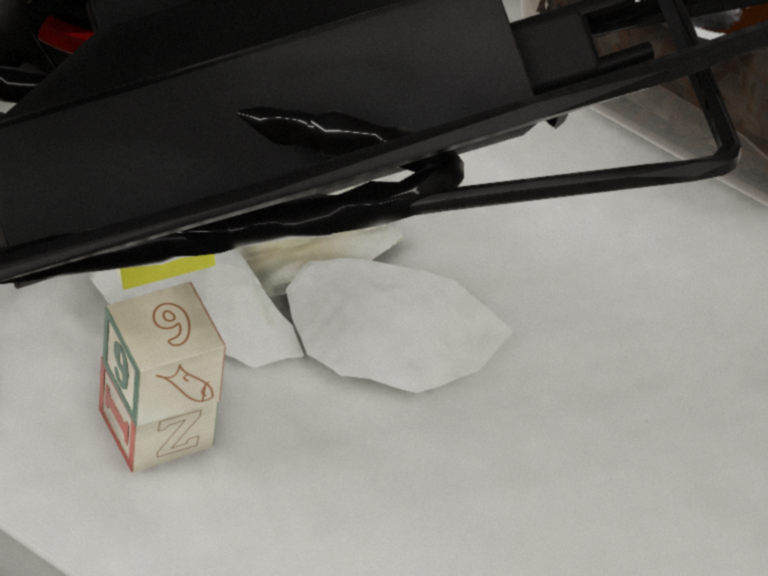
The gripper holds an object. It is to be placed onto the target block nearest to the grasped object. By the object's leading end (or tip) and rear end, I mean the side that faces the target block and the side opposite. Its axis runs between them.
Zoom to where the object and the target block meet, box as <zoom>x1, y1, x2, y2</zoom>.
<zoom>0, 140, 390, 530</zoom>
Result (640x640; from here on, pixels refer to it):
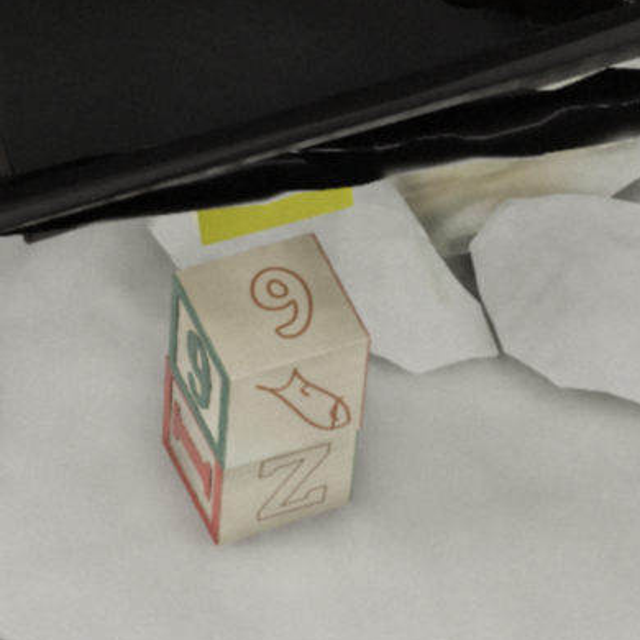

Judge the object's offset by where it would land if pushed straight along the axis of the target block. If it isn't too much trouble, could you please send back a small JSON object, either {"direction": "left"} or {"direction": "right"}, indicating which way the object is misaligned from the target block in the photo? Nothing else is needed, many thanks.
{"direction": "left"}

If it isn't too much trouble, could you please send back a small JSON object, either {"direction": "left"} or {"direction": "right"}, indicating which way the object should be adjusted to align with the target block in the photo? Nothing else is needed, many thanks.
{"direction": "right"}

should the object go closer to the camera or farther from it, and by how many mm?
closer to the camera, 14 mm

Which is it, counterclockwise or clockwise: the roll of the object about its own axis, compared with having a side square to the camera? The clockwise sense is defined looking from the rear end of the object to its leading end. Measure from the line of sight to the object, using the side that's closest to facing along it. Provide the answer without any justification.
counterclockwise

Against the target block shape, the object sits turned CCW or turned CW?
CW

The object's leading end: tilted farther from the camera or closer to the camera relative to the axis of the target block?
farther

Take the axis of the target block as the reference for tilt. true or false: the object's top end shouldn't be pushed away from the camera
false

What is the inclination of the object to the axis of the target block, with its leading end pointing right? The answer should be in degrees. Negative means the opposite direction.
6

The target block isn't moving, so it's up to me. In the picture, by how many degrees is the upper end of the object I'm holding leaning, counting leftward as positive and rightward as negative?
6°
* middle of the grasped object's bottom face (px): (234, 107)
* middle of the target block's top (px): (271, 304)
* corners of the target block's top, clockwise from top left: (170, 270), (313, 229), (373, 337), (227, 381)
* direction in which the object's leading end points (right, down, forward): [-0.01, 0.60, 0.80]

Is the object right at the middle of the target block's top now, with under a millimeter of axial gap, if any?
no
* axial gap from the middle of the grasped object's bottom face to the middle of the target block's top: 41 mm
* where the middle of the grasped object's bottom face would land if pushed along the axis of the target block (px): (226, 245)
